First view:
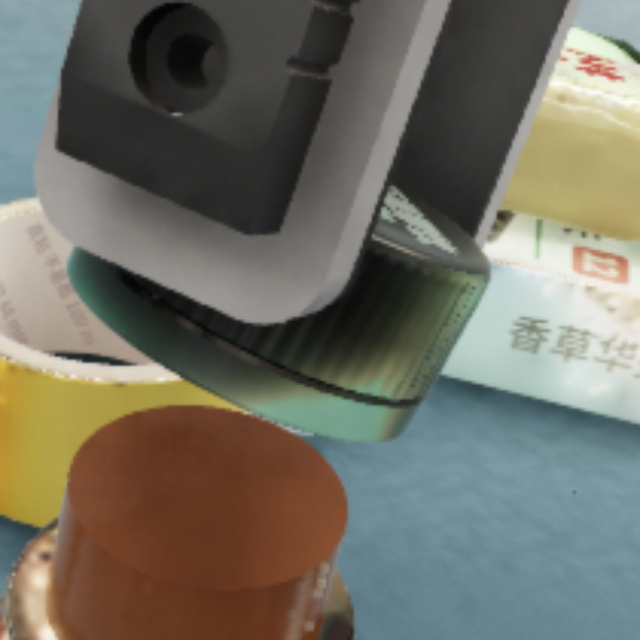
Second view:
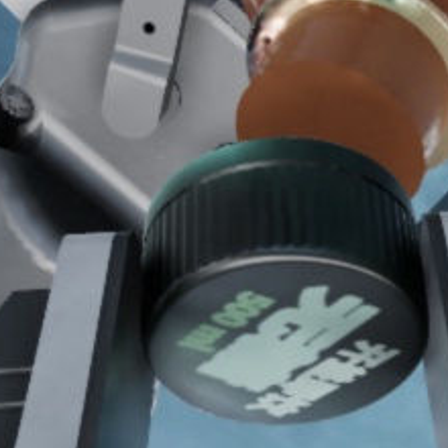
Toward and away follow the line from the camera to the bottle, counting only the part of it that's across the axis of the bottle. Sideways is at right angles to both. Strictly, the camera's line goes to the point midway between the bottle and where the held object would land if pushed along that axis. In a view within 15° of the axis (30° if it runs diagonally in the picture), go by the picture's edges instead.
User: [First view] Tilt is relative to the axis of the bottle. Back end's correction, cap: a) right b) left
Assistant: b
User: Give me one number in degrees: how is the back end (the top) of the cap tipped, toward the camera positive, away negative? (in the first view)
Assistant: -17°
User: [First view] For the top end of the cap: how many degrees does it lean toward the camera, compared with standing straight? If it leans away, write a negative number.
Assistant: -17°
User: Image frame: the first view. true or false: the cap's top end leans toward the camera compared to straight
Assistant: false
